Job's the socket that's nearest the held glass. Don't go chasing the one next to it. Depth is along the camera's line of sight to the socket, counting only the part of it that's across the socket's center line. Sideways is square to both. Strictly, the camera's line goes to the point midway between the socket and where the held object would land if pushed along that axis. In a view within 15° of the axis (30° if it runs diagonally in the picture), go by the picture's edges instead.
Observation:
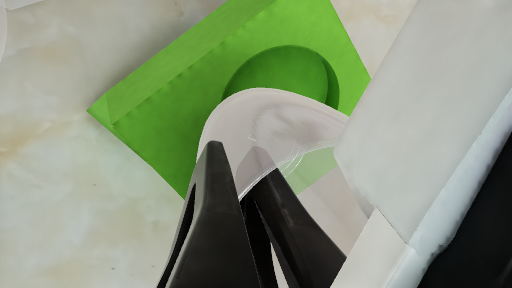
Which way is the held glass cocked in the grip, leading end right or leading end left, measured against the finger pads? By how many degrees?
2.4 degrees left

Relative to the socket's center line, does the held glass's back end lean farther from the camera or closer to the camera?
Closer

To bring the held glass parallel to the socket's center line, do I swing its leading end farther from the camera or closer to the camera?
Closer

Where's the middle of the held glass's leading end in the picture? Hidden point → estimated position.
(254,138)

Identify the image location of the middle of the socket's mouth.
(281,107)

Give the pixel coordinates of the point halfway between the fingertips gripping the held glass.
(228,159)

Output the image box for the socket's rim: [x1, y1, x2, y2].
[219, 45, 339, 162]

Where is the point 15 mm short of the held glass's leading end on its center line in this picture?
(264,153)

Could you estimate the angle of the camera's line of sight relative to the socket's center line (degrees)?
32.3

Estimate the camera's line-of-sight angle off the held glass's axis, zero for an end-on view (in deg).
29.9

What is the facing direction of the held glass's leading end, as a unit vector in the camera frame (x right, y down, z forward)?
[-0.28, -0.43, 0.86]

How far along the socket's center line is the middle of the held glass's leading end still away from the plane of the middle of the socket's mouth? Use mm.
5.4 mm

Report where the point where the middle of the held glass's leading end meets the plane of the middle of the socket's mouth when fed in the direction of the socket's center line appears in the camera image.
(250,133)
